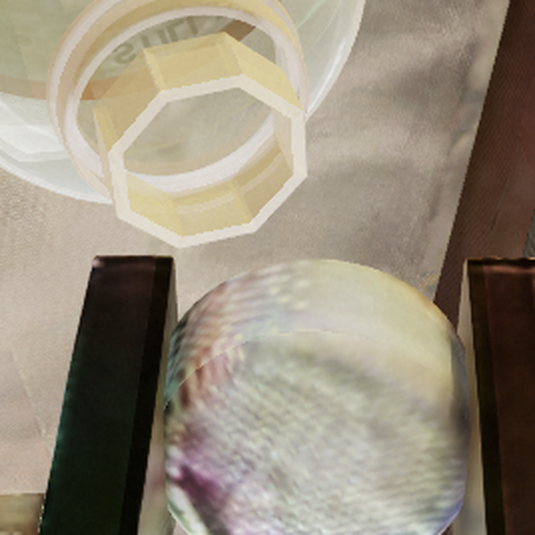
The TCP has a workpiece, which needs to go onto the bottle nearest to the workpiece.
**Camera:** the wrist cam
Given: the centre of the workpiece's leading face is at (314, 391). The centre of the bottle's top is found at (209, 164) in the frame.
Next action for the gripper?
Tilt the workpiece's back end 13.8° to the right and 14.0° away from the viewer, pivoting on its leading end. Then guide it straight on.
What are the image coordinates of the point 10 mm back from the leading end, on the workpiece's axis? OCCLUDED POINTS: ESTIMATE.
(313, 464)
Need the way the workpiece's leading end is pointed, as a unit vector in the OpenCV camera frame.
[0.04, -0.57, 0.82]
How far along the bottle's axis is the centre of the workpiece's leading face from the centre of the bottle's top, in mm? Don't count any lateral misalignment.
35.3 mm
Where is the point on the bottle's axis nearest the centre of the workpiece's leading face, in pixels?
(309, 406)
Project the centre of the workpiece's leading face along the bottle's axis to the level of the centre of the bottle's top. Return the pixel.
(213, 150)
